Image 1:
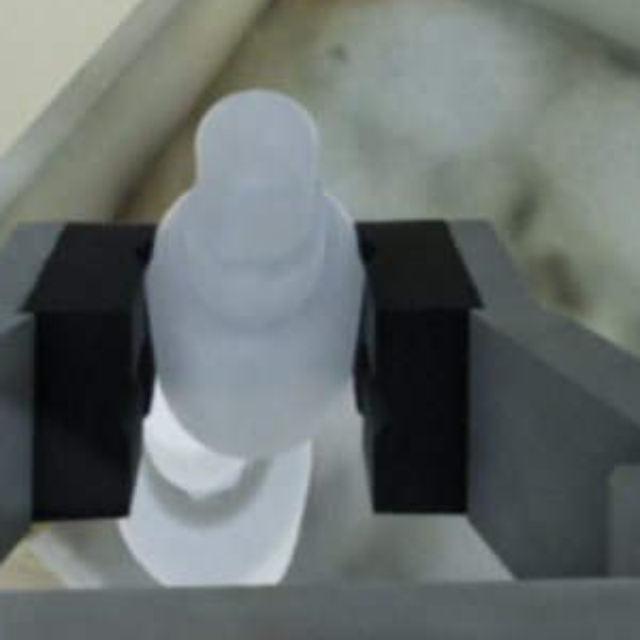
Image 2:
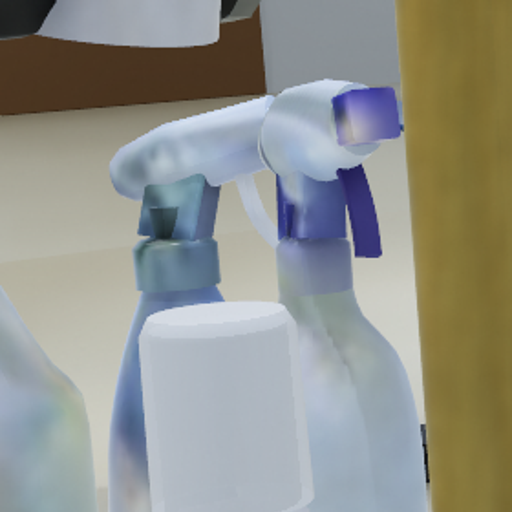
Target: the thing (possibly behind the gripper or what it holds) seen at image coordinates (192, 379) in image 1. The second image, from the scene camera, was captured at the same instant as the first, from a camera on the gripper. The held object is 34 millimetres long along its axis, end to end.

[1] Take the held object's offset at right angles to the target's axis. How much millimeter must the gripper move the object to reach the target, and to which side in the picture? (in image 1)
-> 9 mm to the left
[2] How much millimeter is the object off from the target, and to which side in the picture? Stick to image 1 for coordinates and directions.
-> 9 mm to the right
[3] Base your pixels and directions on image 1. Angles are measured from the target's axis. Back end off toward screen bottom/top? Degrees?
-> Toward screen top, 11°
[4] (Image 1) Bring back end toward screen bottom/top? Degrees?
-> Toward screen bottom, 11°
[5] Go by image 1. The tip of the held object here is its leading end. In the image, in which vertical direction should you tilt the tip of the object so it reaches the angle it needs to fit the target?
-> Up
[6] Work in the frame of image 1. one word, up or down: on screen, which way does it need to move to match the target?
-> up
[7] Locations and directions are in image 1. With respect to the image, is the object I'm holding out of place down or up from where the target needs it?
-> down
